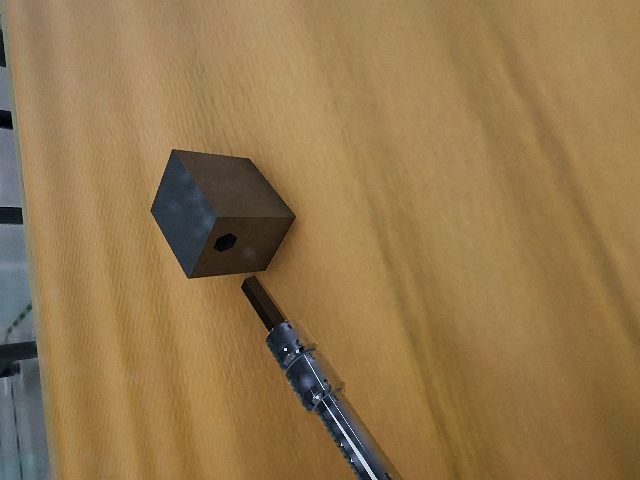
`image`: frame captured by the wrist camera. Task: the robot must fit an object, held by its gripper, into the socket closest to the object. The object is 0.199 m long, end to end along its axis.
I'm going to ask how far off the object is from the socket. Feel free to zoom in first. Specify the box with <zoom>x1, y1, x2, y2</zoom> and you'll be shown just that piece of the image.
<zoom>160, 170, 350, 360</zoom>
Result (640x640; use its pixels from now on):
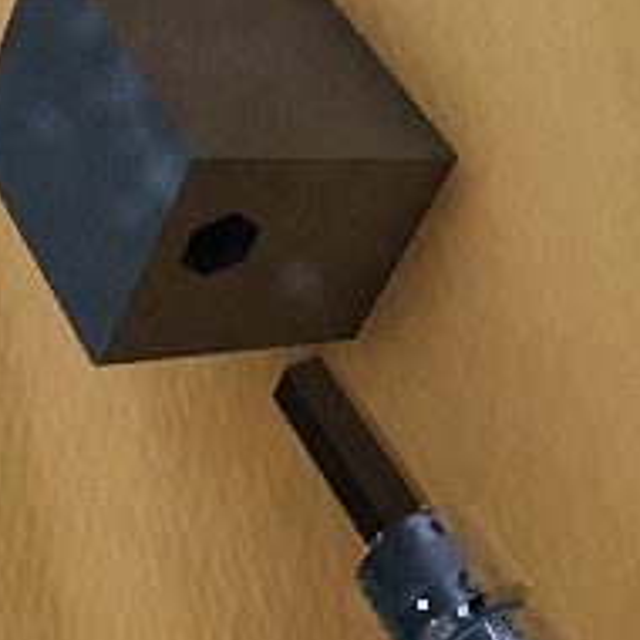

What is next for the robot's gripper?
Tilt the object's rear end 4° away from the camera, pivoting on its leading end. Move the object 2 mm away from the camera. Then guide it straight in.

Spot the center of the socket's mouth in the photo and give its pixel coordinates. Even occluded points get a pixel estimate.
[220, 245]

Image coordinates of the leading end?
[301, 375]

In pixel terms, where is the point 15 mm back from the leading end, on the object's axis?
[375, 486]

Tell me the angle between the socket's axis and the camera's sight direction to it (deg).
53

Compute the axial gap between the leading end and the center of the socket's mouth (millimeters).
20

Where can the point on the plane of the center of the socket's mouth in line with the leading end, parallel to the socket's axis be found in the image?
[211, 236]

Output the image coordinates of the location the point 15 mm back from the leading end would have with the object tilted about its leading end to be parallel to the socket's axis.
[377, 492]

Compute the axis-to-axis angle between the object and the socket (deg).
4
